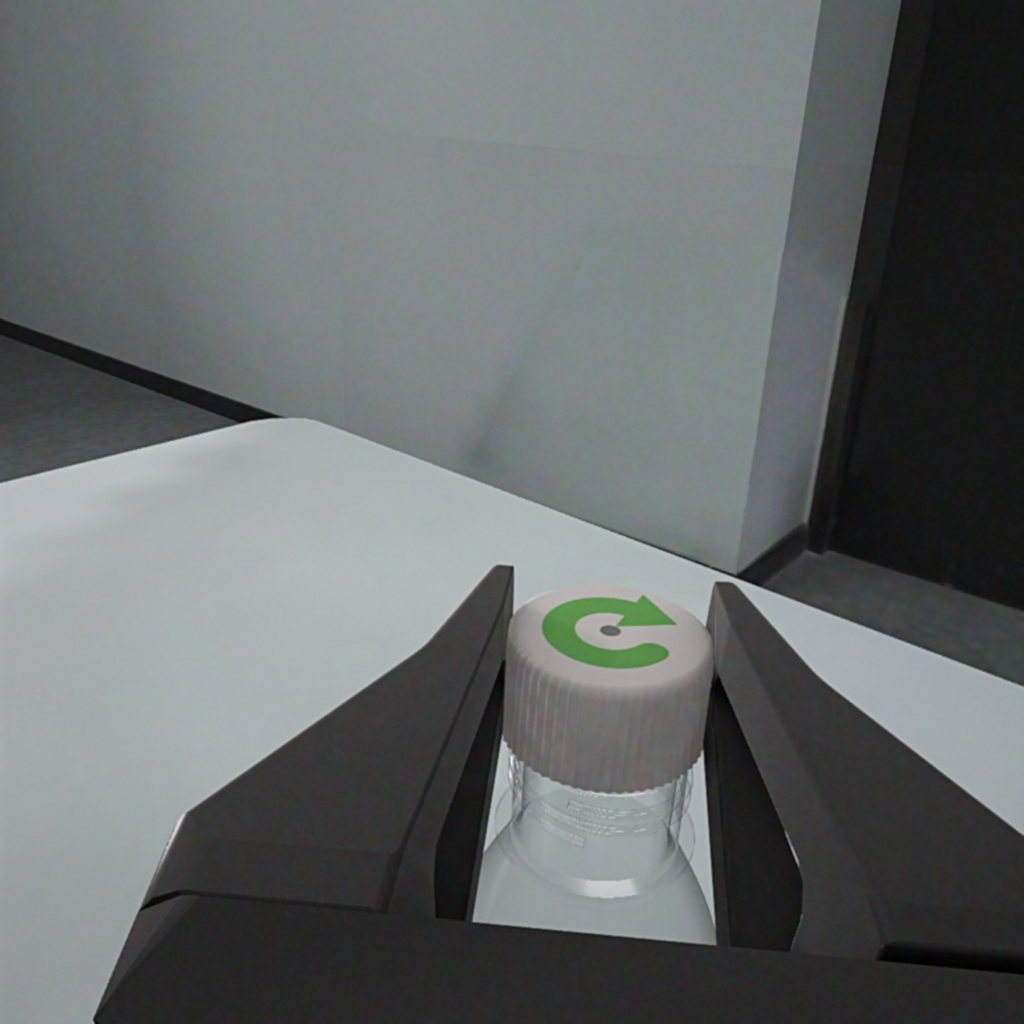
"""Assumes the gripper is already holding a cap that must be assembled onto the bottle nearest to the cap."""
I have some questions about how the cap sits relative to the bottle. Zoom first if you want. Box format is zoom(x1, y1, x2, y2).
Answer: zoom(470, 570, 780, 880)
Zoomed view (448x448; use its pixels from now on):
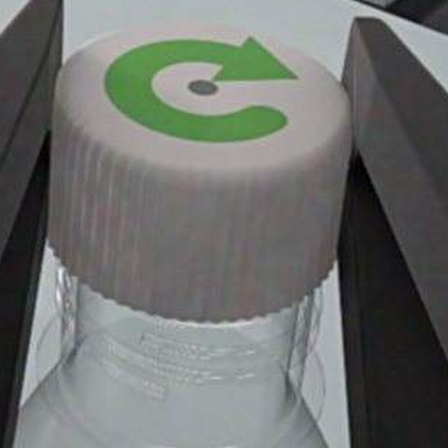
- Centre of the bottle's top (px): (191, 246)
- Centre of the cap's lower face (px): (189, 224)
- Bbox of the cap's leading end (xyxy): [42, 143, 337, 322]
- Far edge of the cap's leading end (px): (197, 144)
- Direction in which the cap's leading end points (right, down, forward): [-0.05, 0.91, 0.41]
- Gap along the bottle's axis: 4 mm
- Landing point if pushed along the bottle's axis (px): (186, 254)
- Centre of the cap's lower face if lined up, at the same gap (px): (194, 217)

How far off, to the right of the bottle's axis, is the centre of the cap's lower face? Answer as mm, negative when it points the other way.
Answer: 0

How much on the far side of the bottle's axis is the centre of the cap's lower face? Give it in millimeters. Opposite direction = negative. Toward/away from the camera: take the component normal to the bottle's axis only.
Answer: -2

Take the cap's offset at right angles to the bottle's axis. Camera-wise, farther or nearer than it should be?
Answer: Nearer
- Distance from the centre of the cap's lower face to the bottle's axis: 2 mm
